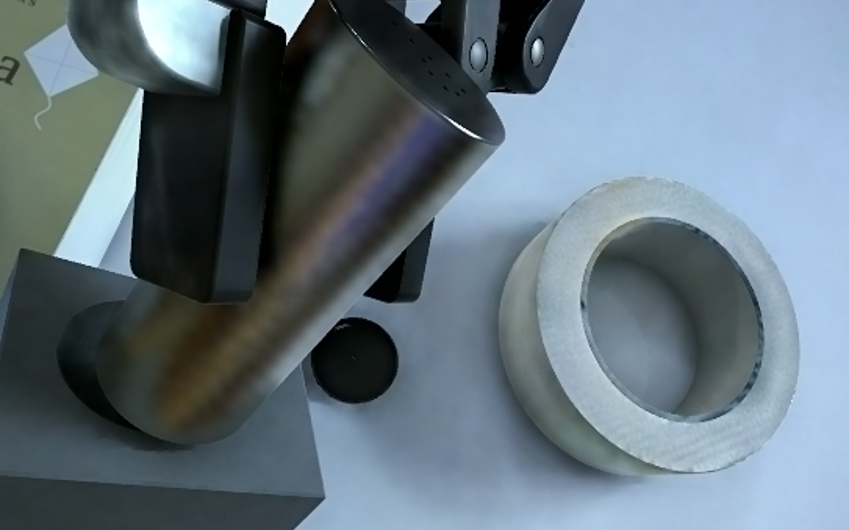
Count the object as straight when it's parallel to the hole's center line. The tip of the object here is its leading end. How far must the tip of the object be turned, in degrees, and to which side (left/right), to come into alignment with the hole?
3 degrees, right
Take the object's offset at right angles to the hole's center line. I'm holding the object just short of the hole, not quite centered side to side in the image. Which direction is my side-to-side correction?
Leftward.
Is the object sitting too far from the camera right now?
No
